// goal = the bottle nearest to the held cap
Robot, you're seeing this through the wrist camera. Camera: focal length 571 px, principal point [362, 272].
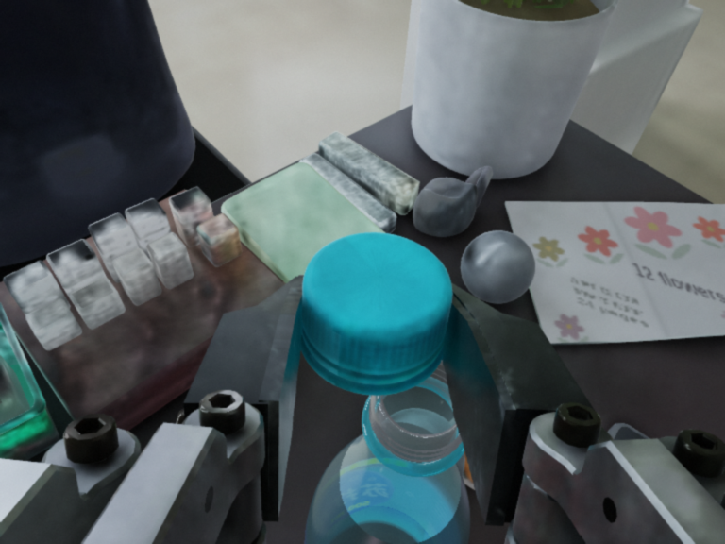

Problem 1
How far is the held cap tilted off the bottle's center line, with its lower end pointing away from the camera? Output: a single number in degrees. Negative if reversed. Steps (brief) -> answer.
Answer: If it were straight, the held cap would be seen about 34° from end-on
It's seen about 39° from end-on
Its upper end leans 39 - 34 = 5° further from the camera, so its lower end points nearer to the camera
Answer: -5
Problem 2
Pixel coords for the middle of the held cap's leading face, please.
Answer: [372, 333]
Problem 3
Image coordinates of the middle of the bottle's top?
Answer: [423, 395]
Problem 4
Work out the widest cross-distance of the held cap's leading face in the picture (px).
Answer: 149 px
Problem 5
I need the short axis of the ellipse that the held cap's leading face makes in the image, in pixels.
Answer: 115 px
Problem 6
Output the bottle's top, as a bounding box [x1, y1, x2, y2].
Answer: [375, 354, 471, 441]
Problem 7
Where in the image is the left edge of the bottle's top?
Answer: [375, 385]
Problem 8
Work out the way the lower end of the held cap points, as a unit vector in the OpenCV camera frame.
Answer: [-0.06, 0.71, 0.70]
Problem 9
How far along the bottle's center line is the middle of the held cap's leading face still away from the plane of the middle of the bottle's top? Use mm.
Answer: 25.5 mm
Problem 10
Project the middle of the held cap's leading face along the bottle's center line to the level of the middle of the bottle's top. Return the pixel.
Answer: [366, 389]
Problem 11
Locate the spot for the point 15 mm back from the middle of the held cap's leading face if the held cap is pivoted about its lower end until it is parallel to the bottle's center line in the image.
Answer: [376, 291]
